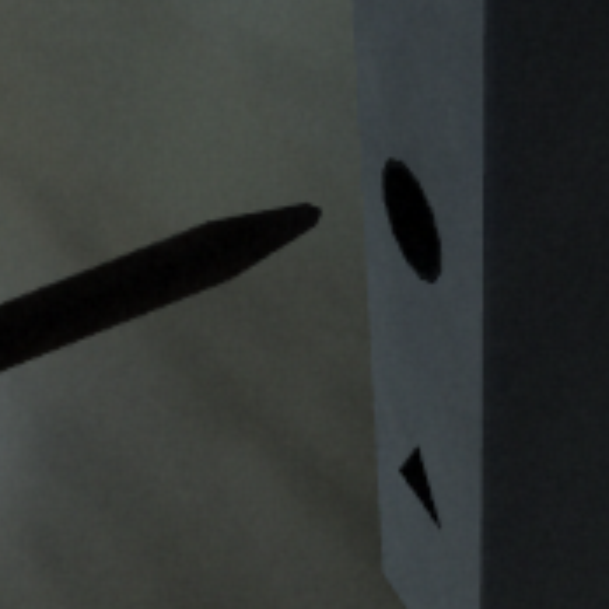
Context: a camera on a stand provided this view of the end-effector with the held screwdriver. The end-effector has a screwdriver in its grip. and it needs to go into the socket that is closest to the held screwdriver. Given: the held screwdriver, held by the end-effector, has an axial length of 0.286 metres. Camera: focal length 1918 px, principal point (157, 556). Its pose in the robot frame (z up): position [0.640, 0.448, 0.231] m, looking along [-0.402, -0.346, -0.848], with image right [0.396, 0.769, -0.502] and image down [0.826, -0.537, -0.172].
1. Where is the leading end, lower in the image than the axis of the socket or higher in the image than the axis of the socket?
higher

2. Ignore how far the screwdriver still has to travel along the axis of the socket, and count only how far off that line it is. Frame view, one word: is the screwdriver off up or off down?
up

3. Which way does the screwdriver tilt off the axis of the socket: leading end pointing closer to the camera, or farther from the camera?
closer

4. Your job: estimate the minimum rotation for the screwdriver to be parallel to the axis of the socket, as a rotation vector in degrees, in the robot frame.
[-3, 0, 0]

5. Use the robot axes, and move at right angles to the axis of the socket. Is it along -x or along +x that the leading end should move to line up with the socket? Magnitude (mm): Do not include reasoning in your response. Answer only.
+x, 3 mm

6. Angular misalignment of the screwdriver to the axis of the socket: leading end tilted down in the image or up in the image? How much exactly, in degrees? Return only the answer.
up, 1.3°

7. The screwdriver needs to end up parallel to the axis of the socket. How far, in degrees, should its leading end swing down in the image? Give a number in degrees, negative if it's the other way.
1.3

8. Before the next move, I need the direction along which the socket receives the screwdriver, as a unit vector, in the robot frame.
[0.00, 0.85, -0.53]
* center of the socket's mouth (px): (411, 221)
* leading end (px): (323, 209)
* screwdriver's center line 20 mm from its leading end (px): (92, 301)
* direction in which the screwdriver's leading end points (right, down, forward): [0.92, -0.38, 0.10]
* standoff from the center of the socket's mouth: 6 mm
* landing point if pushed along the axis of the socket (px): (395, 182)
